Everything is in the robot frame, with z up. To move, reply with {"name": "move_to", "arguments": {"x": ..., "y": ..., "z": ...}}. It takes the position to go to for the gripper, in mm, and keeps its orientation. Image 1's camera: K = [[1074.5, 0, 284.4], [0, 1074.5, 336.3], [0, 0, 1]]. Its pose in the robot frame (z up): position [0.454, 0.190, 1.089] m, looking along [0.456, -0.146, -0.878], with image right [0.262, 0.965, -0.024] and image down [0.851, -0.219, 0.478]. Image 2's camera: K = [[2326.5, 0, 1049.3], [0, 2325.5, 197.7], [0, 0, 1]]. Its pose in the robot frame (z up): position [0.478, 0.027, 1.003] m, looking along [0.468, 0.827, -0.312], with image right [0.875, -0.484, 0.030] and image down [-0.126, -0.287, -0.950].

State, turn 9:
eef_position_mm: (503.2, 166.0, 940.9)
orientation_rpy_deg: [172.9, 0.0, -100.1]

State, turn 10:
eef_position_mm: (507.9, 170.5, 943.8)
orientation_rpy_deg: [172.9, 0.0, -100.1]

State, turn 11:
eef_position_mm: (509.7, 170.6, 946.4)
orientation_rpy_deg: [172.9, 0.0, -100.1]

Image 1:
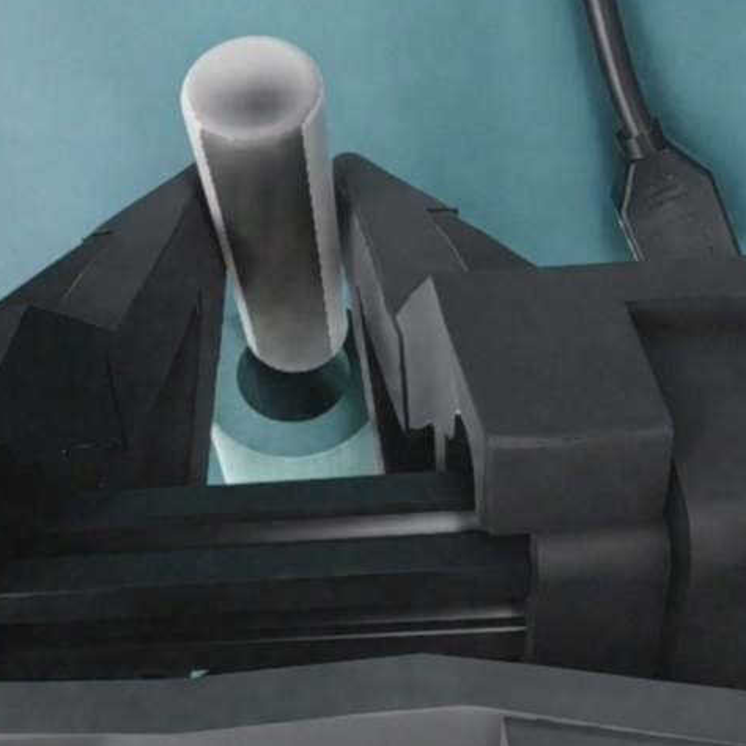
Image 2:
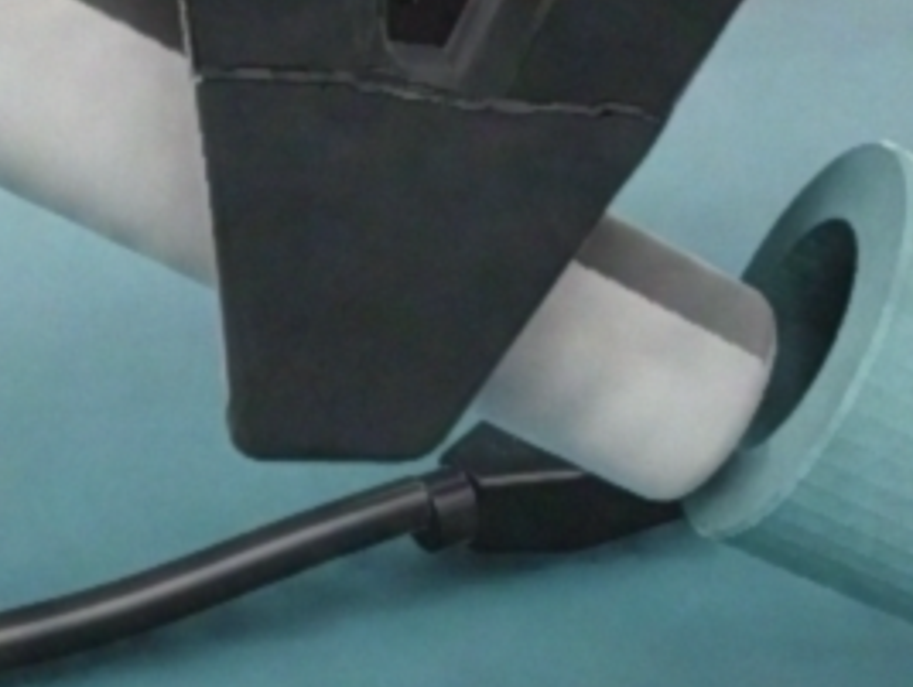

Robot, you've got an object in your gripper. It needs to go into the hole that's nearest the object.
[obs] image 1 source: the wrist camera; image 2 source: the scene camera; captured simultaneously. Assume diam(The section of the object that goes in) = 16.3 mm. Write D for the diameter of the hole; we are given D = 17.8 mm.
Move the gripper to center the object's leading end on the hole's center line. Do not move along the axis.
{"name": "move_to", "arguments": {"x": 512.9, "y": 169.0, "z": 952.2}}
